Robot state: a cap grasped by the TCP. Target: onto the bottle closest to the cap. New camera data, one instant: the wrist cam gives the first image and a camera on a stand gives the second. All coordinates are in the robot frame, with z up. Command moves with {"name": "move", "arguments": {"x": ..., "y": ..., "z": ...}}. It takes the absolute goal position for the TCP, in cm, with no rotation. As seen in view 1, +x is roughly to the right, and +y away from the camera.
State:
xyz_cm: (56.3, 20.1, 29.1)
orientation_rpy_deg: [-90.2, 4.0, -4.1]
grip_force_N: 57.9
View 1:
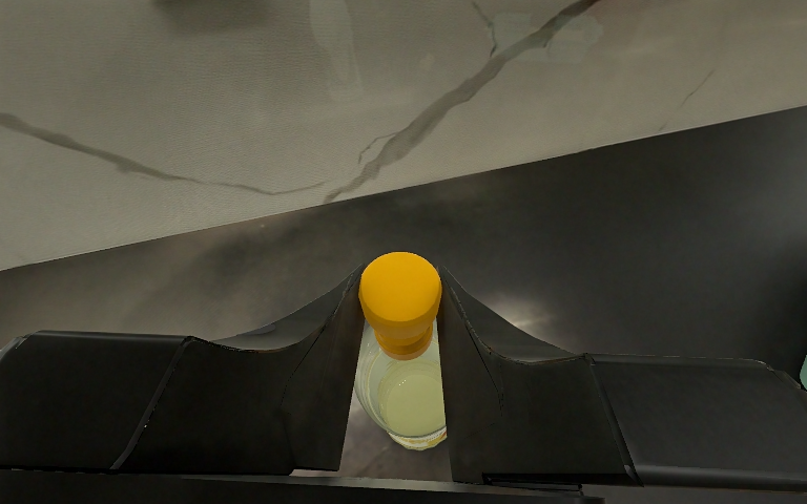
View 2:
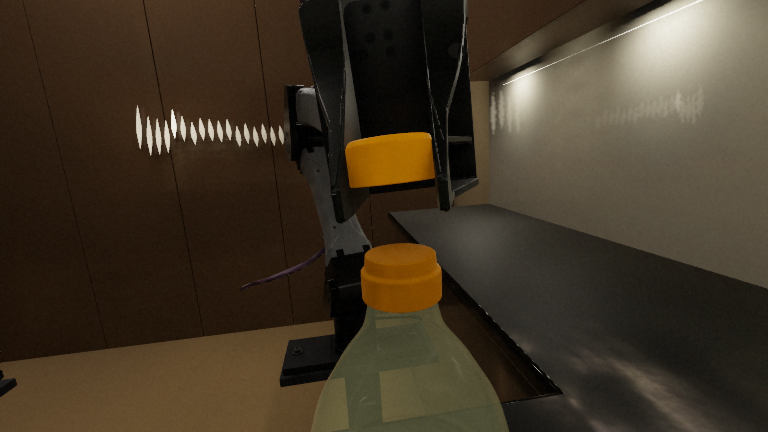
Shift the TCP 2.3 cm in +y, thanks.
{"name": "move", "arguments": {"x": 56.3, "y": 22.4, "z": 29.1}}
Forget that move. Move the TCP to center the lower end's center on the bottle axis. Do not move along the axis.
{"name": "move", "arguments": {"x": 56.2, "y": 20.4, "z": 29.1}}
